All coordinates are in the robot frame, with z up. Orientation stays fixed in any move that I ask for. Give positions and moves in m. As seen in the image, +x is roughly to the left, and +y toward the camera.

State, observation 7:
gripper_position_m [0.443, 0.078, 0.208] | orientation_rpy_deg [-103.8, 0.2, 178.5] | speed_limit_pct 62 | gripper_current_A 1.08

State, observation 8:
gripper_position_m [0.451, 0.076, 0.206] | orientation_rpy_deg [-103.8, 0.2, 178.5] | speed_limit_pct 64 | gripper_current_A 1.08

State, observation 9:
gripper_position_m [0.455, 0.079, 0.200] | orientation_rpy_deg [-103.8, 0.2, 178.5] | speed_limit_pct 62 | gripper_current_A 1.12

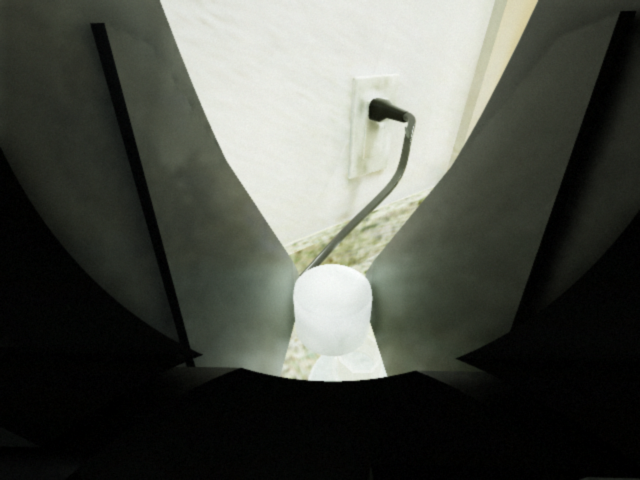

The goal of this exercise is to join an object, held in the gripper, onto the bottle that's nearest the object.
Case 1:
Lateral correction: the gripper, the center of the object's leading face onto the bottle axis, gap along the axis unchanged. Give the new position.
[0.440, 0.069, 0.200]
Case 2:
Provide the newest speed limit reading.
62%
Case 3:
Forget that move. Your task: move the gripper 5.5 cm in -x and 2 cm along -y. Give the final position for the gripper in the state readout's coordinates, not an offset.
[0.400, 0.059, 0.200]
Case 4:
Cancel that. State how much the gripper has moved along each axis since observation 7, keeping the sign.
[0.012, 0.001, -0.008]
